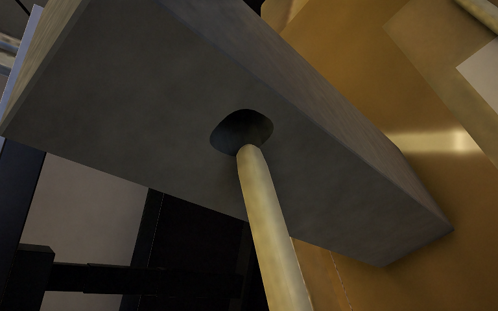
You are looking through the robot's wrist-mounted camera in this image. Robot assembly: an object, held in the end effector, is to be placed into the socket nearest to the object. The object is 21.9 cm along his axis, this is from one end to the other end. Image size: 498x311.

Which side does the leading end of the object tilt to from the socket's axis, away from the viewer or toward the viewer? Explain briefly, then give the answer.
Leading end at [247, 149]
10 mm back along its center line: [265, 217]
If it were straight, that would be at [266, 212]
The difference has a component of 5.5 px away from the viewer
At about 4.36 px/mm, that's 5.5 / 4.36 = 1.3 mm
Its tail end leans asin(1.3 / 10) = 7° that way, so its leading end points toward the viewer
Answer: Toward
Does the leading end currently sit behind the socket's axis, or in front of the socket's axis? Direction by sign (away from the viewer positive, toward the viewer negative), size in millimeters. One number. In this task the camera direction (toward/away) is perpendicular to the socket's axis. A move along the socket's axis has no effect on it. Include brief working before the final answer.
Leading end at [247, 149], socket at [241, 134]
Gap along the axis ≈ 1.3 mm
Pushed straight in, it lands at [245, 142]
Its miss has a component of 8.8 px away from the viewer
Scale that way ≈ 5.12 px/mm
Offset = 8.8 / 5.12 = 1.7 mm
Answer: 1.7
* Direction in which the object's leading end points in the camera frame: [-0.22, -0.81, 0.54]
